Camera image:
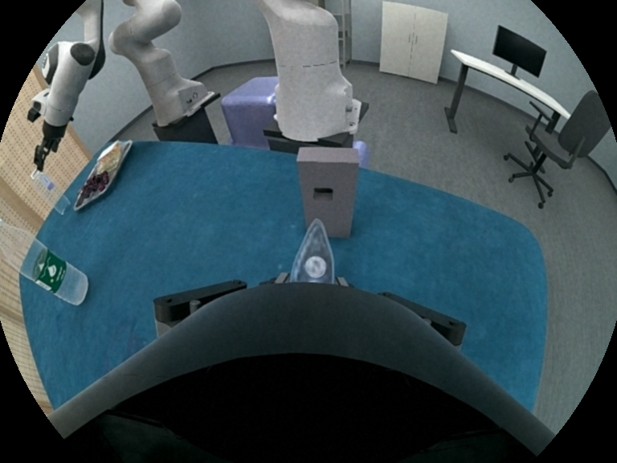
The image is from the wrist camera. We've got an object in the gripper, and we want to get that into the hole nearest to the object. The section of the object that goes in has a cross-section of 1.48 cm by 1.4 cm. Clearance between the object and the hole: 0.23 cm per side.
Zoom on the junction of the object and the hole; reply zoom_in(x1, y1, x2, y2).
zoom_in(270, 160, 390, 280)
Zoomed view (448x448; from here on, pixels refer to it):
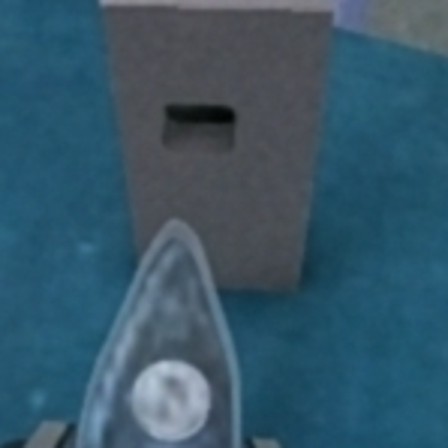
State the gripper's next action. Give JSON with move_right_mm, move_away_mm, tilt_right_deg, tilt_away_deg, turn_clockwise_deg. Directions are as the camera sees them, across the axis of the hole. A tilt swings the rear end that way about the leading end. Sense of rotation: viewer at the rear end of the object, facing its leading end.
{"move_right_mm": 3.3, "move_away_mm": -1.5, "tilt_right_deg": -1, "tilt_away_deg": -5, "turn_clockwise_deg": -6}
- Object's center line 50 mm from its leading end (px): (159, 430)
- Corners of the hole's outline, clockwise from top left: (158, 103), (235, 105), (235, 154), (163, 151)
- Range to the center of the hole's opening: 21.7 cm
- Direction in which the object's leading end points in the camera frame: [0.09, -0.88, 0.47]
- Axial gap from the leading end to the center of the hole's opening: 32 mm
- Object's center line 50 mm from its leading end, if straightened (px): (157, 423)
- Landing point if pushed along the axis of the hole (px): (185, 132)
